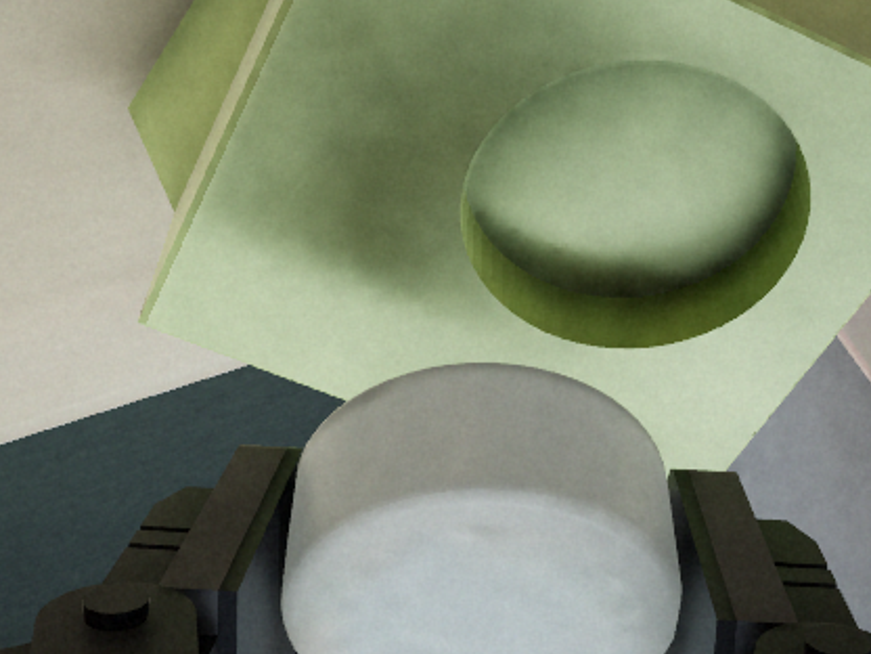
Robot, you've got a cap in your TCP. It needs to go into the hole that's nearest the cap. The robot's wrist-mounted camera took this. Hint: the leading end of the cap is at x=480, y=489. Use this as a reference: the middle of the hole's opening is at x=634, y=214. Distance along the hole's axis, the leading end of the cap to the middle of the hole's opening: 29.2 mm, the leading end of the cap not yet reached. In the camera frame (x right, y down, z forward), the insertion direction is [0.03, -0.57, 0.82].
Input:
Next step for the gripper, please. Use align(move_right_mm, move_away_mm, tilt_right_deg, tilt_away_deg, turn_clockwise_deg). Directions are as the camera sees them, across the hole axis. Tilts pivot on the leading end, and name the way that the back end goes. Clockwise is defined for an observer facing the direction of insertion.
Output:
align(18.2, -14.1, -1, -5, 0)
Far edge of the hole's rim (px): x=634, y=349
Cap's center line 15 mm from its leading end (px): x=481, y=609
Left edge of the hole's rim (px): x=459, y=221
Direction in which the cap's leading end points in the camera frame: [0.00, -0.64, 0.77]
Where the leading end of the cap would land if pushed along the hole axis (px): x=484, y=315
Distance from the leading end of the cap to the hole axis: 23.0 mm
